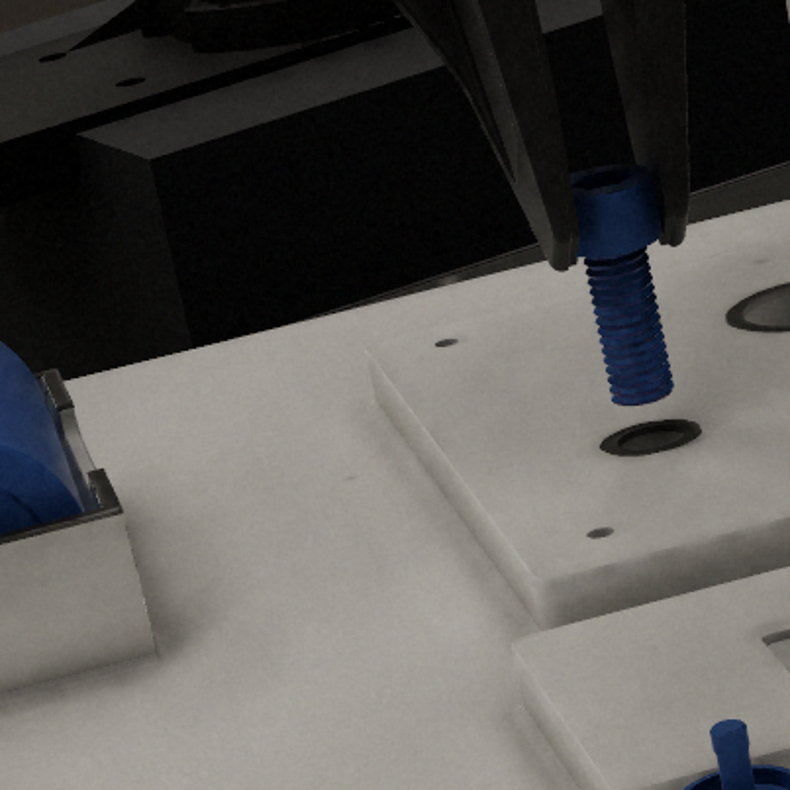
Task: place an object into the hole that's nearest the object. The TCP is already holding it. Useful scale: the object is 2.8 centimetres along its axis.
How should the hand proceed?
Shift the object 1.7 mm further from the camera. Then slide it straight in.
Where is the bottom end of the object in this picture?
(643, 395)
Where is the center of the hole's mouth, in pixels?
(651, 437)
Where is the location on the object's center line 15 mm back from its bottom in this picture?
(624, 282)
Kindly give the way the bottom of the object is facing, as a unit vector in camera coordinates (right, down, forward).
[0.17, 0.90, 0.40]
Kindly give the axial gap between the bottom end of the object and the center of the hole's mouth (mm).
6.2
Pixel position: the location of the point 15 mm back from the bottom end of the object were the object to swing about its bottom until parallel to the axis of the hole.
(621, 282)
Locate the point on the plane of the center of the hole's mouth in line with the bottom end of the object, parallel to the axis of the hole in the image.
(651, 441)
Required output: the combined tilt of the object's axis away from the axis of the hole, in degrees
1
